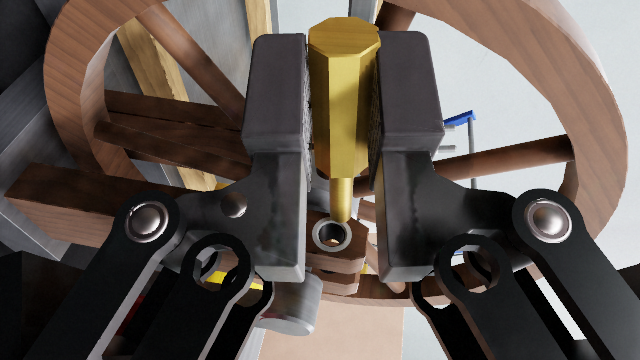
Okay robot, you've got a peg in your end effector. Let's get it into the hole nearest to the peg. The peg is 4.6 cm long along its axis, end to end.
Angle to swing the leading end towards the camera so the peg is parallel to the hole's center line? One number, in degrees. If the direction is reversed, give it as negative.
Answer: -1.2

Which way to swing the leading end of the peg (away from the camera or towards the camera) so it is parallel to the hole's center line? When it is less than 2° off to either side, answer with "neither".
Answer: neither

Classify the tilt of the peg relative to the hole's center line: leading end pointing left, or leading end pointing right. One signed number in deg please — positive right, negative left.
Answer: 1.3

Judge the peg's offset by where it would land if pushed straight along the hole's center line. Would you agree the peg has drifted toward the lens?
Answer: No
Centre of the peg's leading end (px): (340, 215)
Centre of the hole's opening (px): (331, 234)

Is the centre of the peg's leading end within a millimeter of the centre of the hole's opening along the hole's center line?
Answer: Yes
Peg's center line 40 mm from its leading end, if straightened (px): (348, 74)
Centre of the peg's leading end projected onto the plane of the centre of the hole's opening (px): (340, 216)
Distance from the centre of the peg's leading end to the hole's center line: 5.0 mm
